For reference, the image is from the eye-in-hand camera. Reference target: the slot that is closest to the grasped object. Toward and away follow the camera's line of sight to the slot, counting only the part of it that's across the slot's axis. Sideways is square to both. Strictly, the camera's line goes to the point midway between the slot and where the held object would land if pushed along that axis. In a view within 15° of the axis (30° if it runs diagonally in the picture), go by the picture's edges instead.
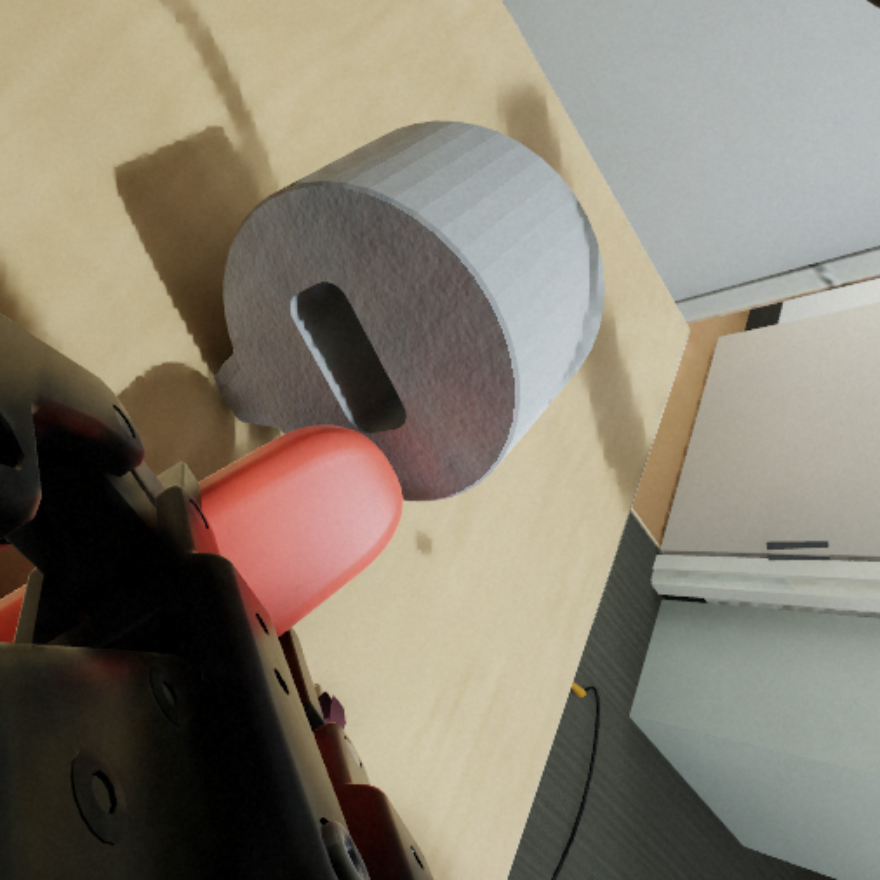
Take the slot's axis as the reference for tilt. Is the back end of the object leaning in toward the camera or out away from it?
away
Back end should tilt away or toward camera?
toward
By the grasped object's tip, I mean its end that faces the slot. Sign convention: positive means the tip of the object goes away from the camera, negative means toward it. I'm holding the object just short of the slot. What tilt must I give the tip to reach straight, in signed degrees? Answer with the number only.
23
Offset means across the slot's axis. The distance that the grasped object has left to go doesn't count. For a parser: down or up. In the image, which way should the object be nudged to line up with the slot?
up
